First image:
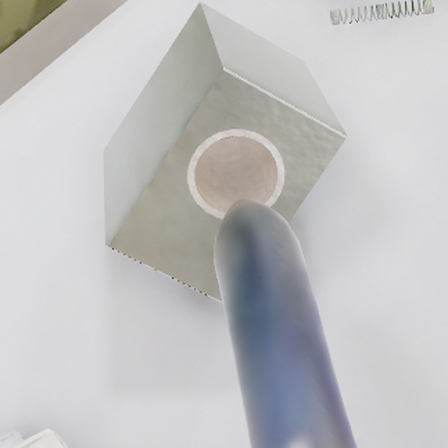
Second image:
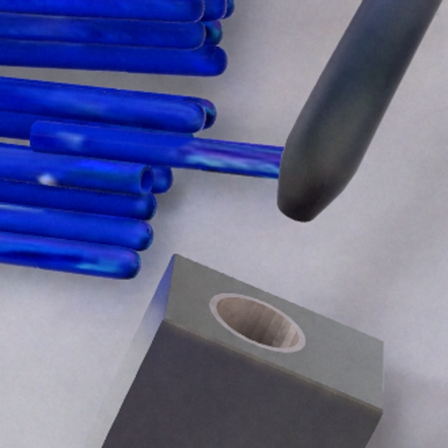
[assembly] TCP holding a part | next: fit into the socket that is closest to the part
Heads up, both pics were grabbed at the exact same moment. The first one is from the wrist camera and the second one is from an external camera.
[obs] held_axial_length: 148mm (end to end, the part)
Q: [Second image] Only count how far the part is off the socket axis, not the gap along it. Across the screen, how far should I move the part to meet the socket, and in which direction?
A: 2.8 mm to the right

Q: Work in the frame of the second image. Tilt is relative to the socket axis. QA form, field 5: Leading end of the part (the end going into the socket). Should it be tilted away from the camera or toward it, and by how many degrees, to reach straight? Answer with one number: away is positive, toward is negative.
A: -2°

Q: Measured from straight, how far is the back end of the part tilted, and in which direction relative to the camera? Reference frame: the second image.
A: 2°, toward the camera

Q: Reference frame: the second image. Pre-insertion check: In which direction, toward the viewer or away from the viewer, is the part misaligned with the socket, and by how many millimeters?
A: Toward the viewer, 4.6 mm

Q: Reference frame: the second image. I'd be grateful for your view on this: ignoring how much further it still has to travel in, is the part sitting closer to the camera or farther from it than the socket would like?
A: closer

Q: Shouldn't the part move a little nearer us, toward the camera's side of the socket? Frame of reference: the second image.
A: No
